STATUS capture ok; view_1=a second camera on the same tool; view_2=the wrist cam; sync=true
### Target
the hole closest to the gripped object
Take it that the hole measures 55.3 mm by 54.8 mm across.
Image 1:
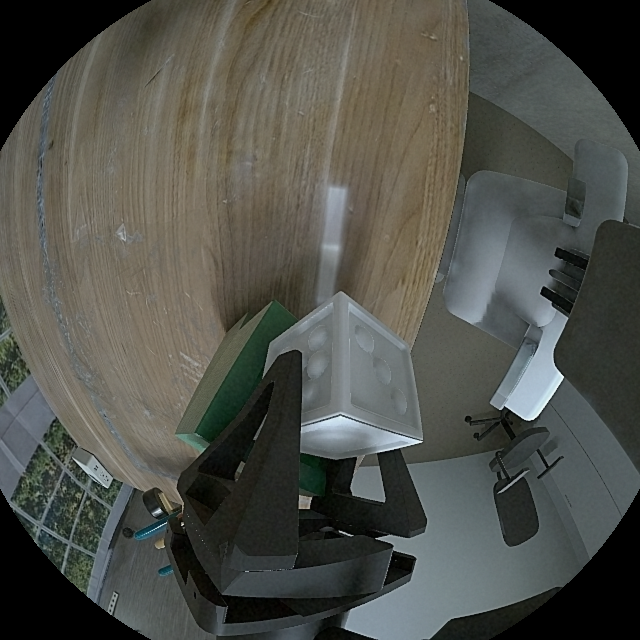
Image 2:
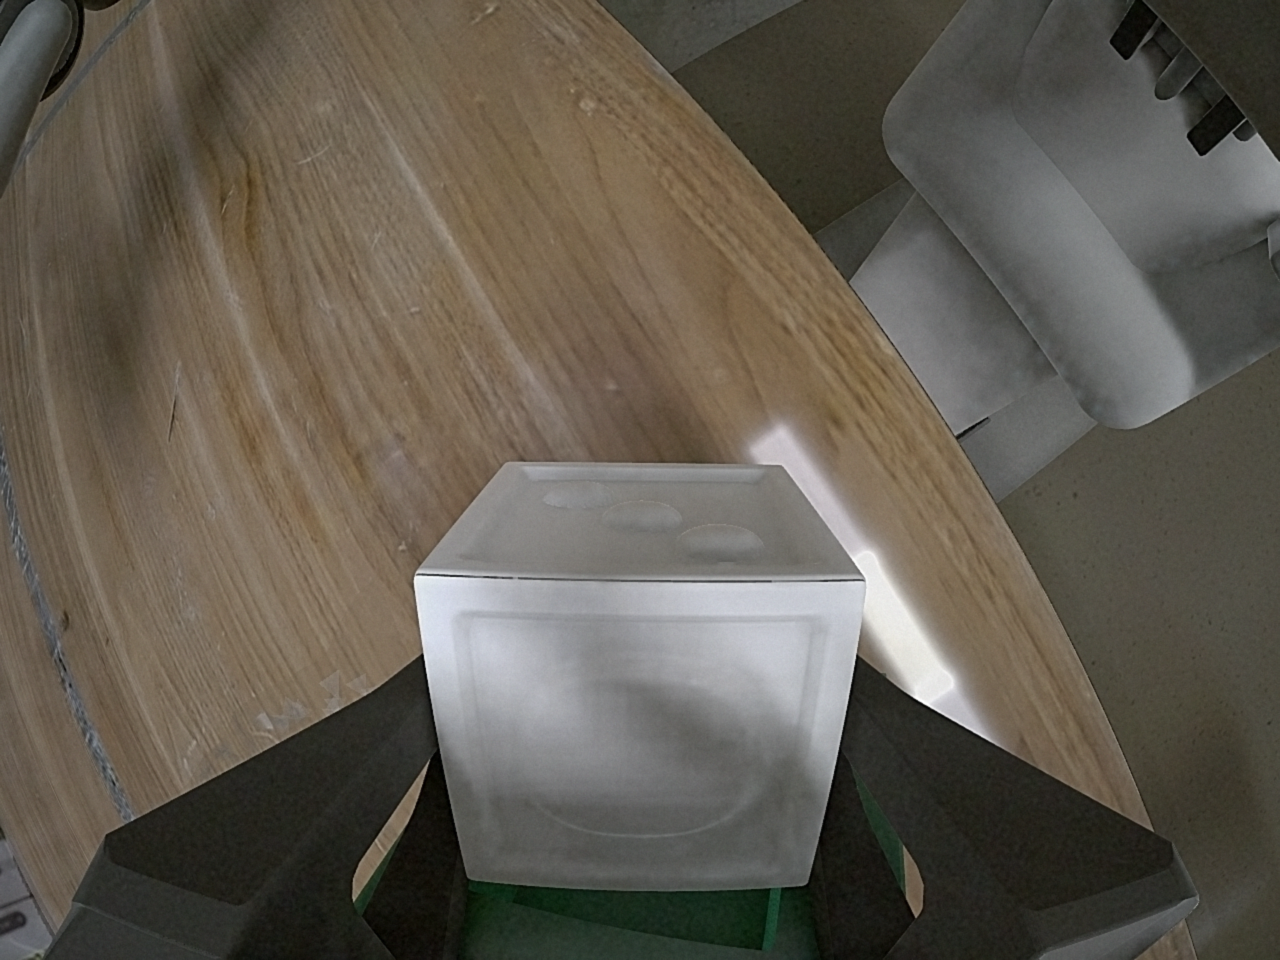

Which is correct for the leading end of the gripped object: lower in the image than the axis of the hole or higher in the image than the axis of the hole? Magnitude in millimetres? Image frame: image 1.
higher, 0.2 mm

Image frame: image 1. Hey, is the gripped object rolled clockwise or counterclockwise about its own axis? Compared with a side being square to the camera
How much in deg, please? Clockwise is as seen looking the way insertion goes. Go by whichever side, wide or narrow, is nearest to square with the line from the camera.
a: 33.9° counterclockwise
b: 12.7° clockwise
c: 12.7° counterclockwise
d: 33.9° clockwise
d

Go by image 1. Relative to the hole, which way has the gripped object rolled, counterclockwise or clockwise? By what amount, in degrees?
counterclockwise, 12.7°

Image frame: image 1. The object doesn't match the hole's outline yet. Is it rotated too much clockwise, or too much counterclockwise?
It's rotated too much counterclockwise.

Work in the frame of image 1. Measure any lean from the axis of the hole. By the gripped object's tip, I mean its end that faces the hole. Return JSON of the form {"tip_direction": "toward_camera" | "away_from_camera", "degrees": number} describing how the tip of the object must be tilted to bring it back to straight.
{"tip_direction": "away_from_camera", "degrees": 3.0}

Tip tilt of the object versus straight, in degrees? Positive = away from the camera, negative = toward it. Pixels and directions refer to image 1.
-3.0°

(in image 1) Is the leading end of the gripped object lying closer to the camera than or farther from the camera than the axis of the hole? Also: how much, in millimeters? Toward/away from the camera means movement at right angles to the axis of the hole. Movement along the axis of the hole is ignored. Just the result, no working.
closer, 0.5 mm

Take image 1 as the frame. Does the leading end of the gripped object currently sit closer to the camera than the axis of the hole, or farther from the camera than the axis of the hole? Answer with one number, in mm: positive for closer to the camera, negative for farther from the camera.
+0.5

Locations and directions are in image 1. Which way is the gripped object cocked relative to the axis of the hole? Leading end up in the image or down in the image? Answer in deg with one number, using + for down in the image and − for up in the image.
+3.8

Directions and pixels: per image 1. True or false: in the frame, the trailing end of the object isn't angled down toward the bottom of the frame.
True
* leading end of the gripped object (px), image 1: [302, 403]
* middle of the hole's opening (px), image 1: [295, 406]
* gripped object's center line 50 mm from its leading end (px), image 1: [379, 372]
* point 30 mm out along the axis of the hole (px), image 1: [333, 395]
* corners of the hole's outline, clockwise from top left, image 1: [276, 340], [340, 390], [316, 469], [233, 424]
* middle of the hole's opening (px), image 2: [642, 806]
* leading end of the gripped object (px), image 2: [639, 782]
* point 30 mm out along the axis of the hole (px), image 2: [642, 686]
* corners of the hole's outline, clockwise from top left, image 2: [554, 697], [795, 731], [773, 951], [448, 883]
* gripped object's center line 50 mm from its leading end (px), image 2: [642, 527]
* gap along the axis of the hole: 6.9 mm
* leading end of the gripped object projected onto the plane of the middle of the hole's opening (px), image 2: [639, 807]
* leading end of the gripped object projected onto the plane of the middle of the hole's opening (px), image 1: [294, 405]
